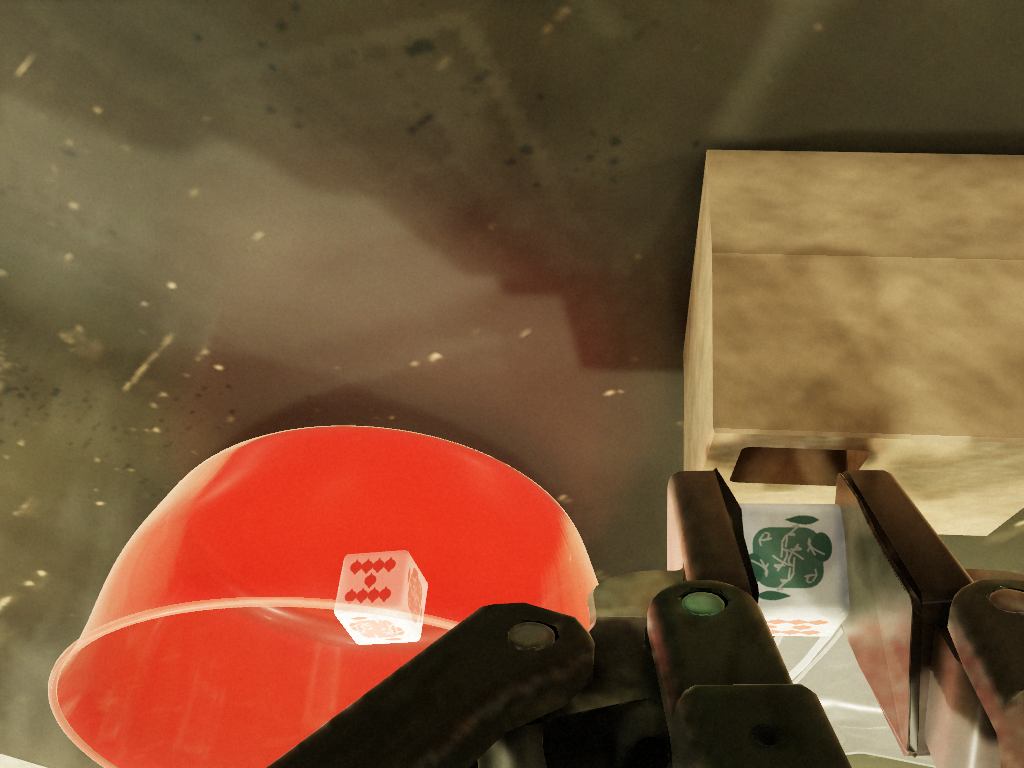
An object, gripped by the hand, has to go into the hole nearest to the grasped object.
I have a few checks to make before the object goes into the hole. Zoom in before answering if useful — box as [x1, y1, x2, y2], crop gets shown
[640, 380, 990, 730]
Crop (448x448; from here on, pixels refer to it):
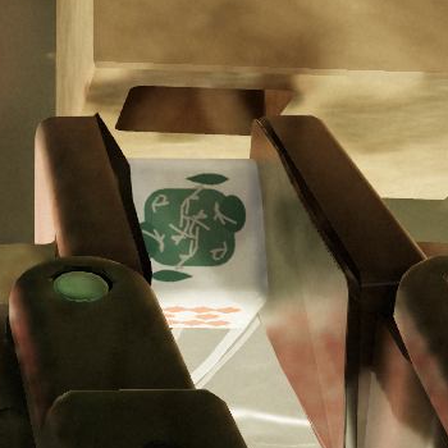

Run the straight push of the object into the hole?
Not yet. Turn the object 2.3° clockwise, as seen from its rear end. Move the object 3 mm right and 3 mm closer to the camera. Then push it straight in.

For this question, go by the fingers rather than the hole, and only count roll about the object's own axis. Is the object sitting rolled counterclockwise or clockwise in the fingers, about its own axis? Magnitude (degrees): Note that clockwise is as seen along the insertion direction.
3.7° counterclockwise

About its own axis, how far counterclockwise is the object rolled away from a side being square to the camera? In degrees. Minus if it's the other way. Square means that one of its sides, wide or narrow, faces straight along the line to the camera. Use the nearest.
-6.9
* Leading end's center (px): (177, 175)
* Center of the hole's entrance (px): (200, 111)
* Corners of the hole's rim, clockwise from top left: (131, 85), (298, 90), (264, 136), (113, 130)
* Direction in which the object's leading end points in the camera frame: [0.03, -0.93, 0.37]
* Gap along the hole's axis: 7 mm
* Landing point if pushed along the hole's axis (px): (175, 118)
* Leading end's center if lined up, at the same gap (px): (202, 169)
